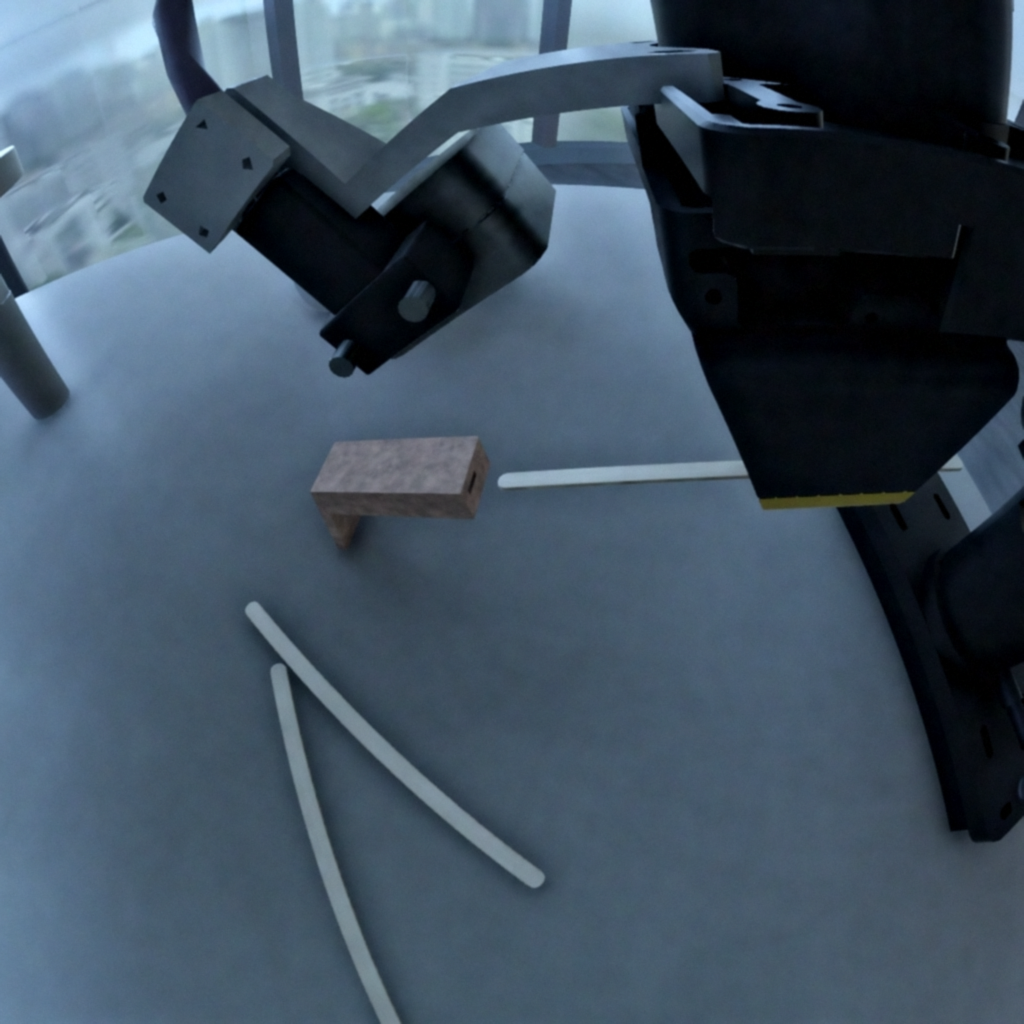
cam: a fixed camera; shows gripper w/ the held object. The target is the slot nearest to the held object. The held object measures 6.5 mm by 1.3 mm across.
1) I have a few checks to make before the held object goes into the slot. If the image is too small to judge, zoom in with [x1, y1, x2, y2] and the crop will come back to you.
[420, 400, 590, 570]
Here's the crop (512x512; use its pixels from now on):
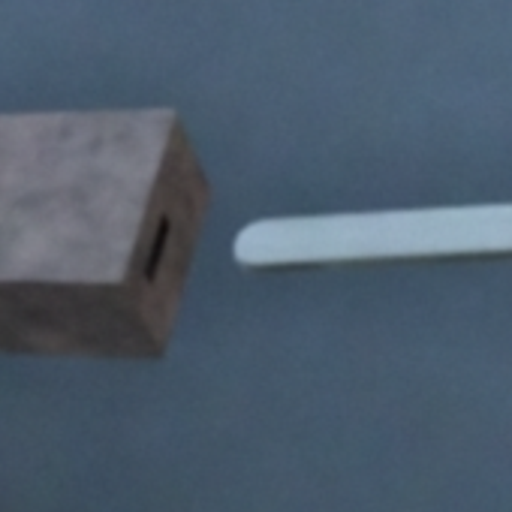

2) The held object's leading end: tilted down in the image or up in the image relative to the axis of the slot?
down

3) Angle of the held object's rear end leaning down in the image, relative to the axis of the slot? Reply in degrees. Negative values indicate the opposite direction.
-4

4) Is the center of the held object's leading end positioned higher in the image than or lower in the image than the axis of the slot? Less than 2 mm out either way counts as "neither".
neither

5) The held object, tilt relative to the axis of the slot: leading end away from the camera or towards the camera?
towards

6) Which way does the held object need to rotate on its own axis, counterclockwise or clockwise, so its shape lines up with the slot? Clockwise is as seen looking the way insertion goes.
counterclockwise

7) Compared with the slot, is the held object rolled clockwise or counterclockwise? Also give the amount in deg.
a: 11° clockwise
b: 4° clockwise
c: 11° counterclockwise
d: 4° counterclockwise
a

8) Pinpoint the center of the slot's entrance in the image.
(157, 248)

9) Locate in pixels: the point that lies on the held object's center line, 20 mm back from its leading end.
(447, 235)

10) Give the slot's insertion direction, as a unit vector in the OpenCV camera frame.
[-0.95, -0.03, 0.32]

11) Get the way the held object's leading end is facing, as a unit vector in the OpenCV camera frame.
[-0.97, 0.04, 0.26]

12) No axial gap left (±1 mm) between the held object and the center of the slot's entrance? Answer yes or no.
no

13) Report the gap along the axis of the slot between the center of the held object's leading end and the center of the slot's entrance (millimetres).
8 mm

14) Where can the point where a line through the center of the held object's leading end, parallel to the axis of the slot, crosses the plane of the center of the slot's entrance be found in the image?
(155, 247)

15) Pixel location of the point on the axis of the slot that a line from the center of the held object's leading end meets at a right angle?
(237, 249)

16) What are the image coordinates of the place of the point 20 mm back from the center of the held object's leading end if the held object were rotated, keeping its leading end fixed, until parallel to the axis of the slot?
(445, 250)

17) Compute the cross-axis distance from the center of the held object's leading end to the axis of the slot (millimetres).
0 mm
